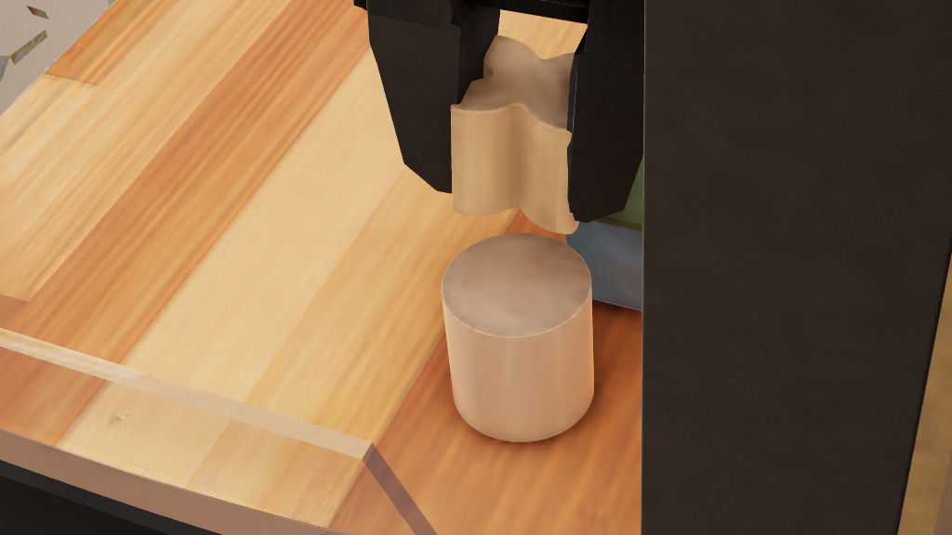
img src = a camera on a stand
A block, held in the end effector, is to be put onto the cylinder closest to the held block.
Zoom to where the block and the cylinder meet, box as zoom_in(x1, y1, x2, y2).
zoom_in(330, 60, 700, 430)
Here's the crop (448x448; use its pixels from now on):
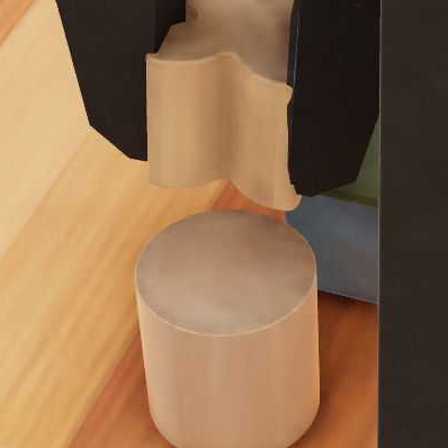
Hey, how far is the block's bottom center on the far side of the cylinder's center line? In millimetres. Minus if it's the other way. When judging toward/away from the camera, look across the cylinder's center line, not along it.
16
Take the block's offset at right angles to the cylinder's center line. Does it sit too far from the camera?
Yes.
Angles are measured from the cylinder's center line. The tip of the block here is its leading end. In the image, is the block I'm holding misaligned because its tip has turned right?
No
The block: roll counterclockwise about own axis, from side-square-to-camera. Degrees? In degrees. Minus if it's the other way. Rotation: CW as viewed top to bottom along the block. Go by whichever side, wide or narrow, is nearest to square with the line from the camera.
-15
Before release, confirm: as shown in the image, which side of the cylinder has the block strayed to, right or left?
Right
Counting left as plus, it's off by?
-4 mm
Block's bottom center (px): (241, 152)
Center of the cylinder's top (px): (225, 268)
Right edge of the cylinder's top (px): (316, 263)
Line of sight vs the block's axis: 50 degrees
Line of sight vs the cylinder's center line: 46 degrees
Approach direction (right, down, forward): [0.07, 0.73, 0.69]
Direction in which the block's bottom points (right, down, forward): [0.00, 0.73, 0.68]
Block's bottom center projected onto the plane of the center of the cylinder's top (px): (243, 199)
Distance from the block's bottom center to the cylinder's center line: 17 mm
